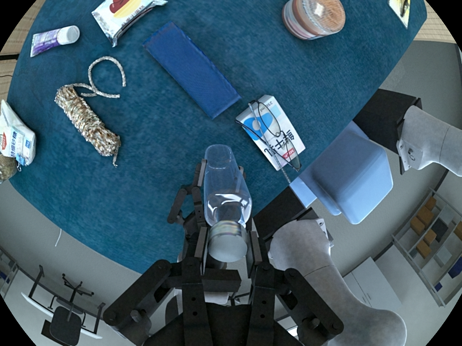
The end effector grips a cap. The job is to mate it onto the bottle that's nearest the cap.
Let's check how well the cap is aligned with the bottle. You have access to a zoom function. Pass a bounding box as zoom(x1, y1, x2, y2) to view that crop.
zoom(200, 190, 300, 290)
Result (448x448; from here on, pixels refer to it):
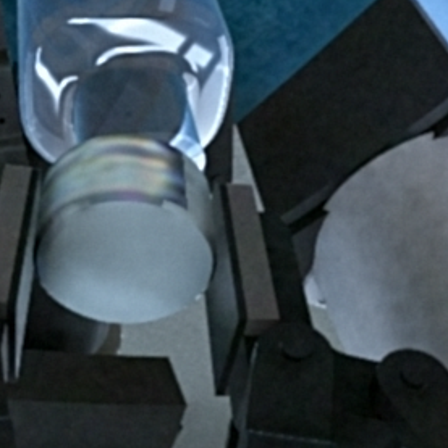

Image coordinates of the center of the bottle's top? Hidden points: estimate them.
(142, 180)

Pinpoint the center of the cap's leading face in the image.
(125, 202)

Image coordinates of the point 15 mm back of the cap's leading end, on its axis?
(125, 255)

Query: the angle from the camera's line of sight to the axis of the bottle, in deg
46.8°

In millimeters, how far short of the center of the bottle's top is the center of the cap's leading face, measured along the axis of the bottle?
6 mm

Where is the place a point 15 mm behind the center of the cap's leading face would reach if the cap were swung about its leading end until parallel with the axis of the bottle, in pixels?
(134, 260)

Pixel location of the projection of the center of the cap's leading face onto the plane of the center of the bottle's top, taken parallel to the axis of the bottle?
(122, 182)

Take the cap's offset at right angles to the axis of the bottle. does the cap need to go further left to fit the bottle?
no

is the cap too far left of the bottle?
yes

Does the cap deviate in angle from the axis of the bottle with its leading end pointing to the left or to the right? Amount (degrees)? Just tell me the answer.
right, 5.8°

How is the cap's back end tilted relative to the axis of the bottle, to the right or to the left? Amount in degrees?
left, 5.8°

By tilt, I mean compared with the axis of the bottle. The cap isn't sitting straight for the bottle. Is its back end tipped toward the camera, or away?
Toward

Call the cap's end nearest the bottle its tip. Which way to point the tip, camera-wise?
Toward the camera.
